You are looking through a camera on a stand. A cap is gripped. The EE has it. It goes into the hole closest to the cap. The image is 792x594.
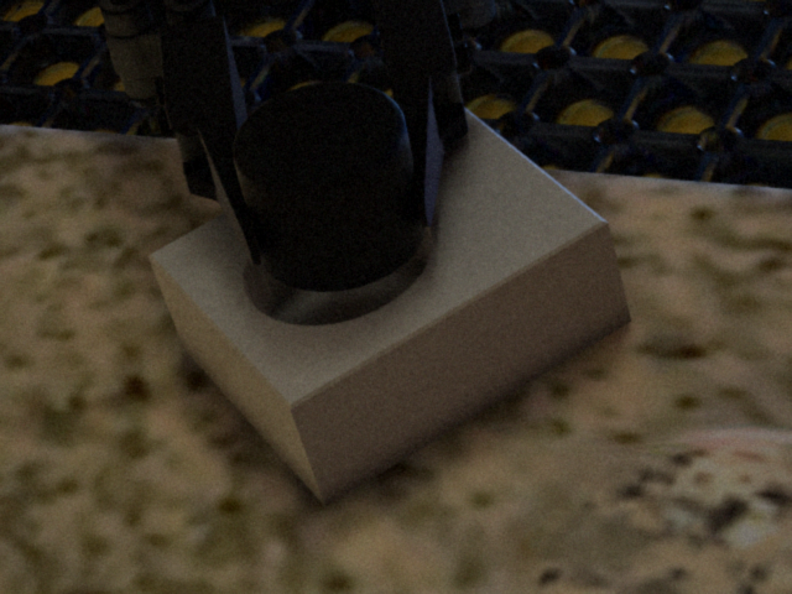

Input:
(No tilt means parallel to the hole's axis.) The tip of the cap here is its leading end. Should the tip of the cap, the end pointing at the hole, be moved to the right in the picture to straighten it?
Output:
Yes

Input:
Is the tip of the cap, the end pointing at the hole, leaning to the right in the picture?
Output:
No

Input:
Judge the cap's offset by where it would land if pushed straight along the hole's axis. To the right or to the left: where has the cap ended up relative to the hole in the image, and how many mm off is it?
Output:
To the right, 2 mm

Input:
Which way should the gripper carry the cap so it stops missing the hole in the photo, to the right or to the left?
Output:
It should carry it to the left.

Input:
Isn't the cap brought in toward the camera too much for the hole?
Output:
No

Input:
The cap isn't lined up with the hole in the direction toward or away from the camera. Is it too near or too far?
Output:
Too far

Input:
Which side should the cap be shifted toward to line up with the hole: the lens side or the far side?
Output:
the lens side
